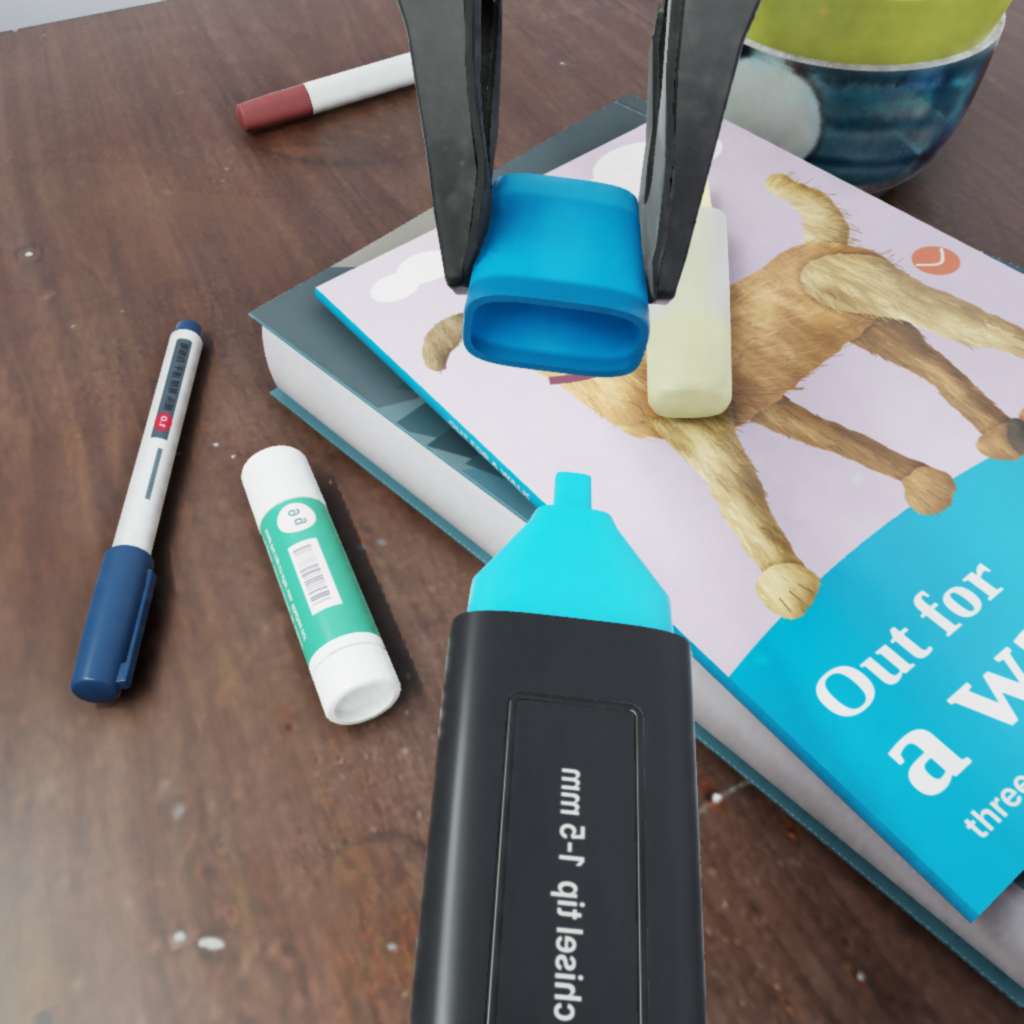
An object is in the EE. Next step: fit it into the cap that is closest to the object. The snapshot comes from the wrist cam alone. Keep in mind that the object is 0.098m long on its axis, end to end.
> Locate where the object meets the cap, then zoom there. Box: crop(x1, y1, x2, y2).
crop(350, 140, 960, 750)
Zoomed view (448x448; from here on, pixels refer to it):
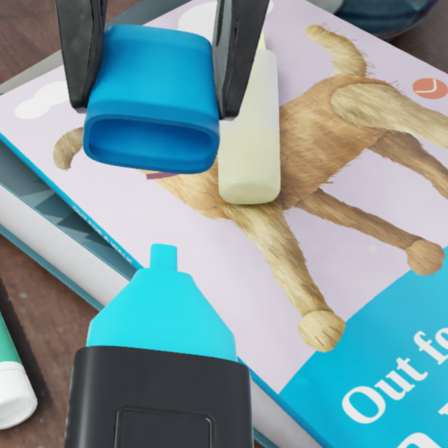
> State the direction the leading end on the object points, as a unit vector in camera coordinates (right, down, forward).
[0.06, -0.80, 0.59]
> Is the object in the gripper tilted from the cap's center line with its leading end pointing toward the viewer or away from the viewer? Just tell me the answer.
Toward
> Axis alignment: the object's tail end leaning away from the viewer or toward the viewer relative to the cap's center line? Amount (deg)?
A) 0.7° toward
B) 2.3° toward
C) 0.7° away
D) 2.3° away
D
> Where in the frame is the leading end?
[163, 244]
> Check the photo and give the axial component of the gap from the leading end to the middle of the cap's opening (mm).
25 mm
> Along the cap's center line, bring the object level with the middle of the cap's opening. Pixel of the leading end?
[167, 147]
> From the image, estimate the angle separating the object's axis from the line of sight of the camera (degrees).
51.3°
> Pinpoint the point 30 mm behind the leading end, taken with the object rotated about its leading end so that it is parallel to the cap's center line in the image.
[157, 396]
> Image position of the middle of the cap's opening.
[150, 145]
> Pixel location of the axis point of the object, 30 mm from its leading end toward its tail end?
[158, 399]
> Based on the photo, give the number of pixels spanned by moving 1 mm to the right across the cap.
5.1
